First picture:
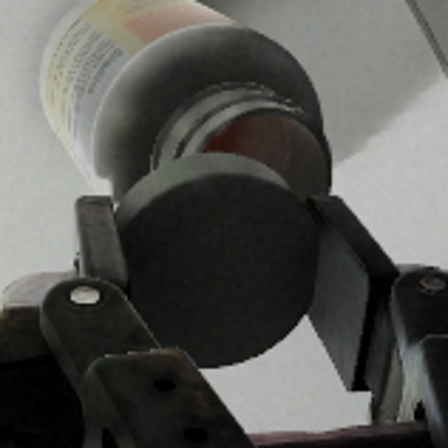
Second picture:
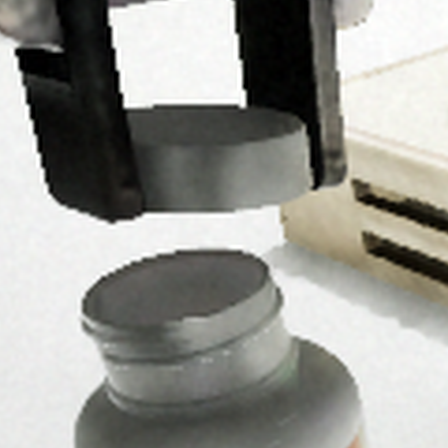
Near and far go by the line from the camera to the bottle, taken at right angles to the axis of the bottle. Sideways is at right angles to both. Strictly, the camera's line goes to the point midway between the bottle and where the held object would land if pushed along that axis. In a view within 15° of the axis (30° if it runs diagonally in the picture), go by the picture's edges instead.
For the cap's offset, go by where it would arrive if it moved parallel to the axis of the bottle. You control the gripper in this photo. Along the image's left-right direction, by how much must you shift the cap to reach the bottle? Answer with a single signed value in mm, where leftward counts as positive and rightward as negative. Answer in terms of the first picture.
-16.1 mm
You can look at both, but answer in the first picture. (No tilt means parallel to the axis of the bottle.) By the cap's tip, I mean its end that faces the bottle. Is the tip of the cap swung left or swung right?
It's swung right.
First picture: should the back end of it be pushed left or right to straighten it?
right
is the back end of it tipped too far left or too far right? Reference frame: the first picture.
left
